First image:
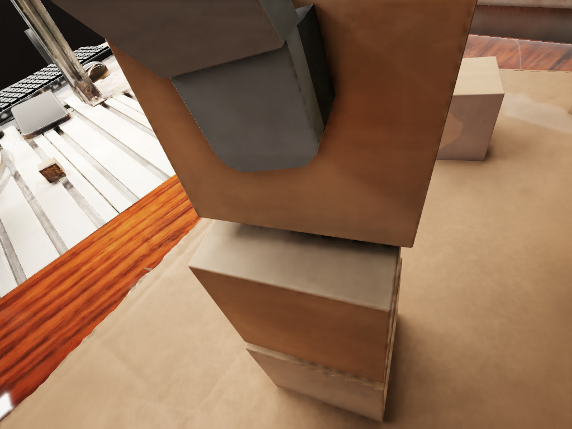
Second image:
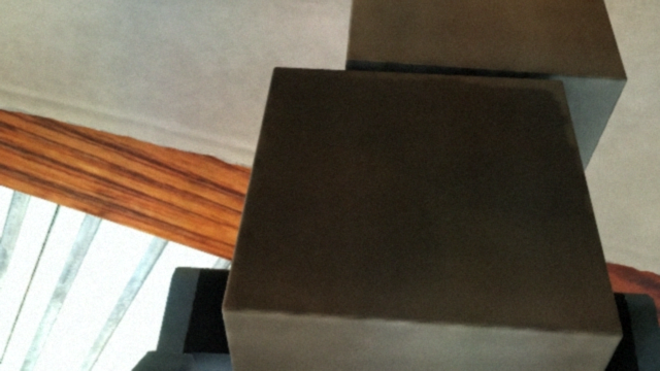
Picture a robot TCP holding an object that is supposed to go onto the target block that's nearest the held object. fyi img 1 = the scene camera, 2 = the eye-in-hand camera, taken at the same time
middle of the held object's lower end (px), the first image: [317, 164]
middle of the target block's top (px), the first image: [306, 206]
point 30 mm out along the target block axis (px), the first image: [288, 125]
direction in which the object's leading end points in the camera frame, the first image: [0.14, 0.66, 0.74]
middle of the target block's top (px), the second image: [461, 165]
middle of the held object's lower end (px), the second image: [405, 179]
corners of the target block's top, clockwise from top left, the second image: [342, 58], [630, 79], [552, 248], [331, 231]
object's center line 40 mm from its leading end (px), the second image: [404, 327]
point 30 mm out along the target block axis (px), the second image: [467, 271]
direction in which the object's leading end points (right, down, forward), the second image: [0.08, -0.71, 0.70]
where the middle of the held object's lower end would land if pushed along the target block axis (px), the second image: [405, 158]
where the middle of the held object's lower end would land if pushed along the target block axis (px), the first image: [320, 179]
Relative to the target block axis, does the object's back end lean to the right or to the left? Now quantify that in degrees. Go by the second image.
0°
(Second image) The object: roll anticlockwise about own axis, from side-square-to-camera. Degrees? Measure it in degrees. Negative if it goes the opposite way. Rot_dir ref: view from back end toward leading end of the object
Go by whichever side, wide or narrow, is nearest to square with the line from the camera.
-4
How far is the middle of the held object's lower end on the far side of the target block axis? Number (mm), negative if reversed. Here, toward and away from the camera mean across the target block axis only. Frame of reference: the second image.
-3.1
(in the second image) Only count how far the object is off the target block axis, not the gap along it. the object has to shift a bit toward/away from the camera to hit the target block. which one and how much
away, 3.1 mm
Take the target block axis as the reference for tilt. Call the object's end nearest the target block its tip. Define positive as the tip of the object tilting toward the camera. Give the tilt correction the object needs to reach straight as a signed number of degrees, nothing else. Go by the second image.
4
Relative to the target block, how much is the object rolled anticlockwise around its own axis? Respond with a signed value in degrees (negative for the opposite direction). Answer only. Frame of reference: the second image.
2
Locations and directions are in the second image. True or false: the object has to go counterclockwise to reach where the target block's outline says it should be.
False.
